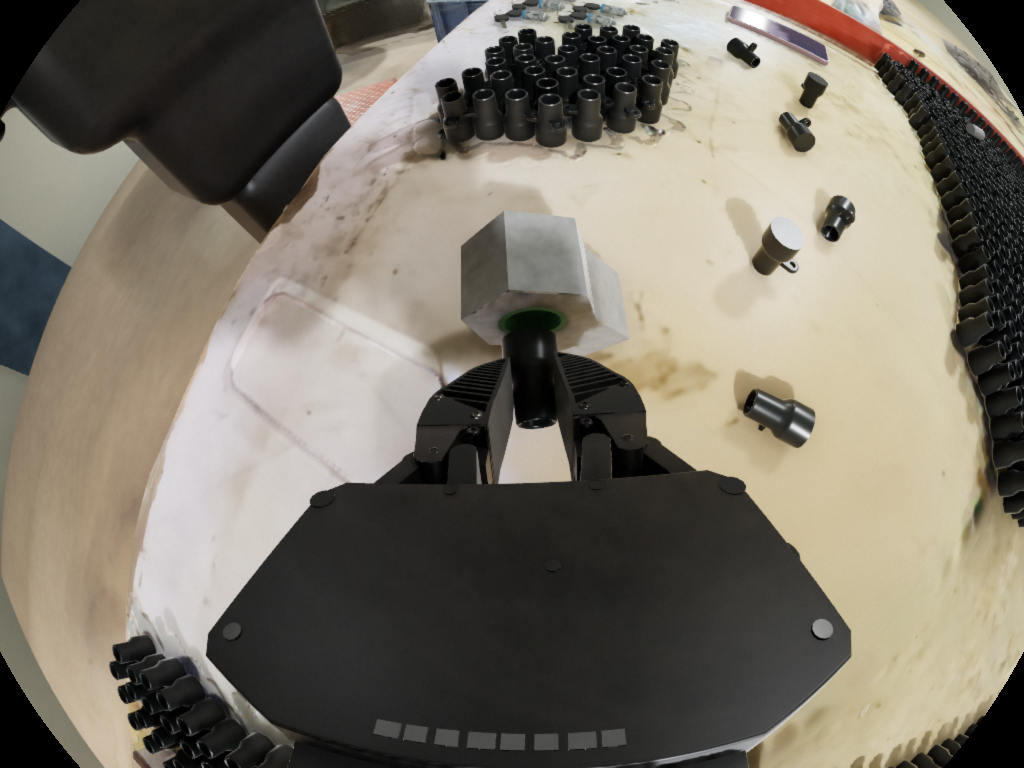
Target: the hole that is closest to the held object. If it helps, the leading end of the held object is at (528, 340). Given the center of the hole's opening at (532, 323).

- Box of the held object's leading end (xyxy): [501, 327, 556, 352]
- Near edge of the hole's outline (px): (531, 310)
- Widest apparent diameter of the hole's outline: 57 px
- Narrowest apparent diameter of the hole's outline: 24 px
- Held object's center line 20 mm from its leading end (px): (532, 379)
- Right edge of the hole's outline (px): (561, 321)
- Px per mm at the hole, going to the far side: 0.9
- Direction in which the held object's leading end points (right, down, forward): [-0.07, -0.94, 0.34]
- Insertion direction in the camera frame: [-0.05, -0.96, 0.28]
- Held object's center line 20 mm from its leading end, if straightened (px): (531, 380)
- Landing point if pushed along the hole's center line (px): (528, 328)
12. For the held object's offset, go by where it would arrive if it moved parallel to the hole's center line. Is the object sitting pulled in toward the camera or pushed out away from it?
Pushed out away from the camera, 5.9 mm.
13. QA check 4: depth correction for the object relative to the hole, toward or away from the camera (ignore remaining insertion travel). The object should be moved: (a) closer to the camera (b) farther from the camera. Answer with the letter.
a
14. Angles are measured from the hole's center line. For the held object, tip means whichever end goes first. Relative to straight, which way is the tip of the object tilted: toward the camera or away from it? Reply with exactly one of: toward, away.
away
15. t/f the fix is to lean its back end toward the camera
false
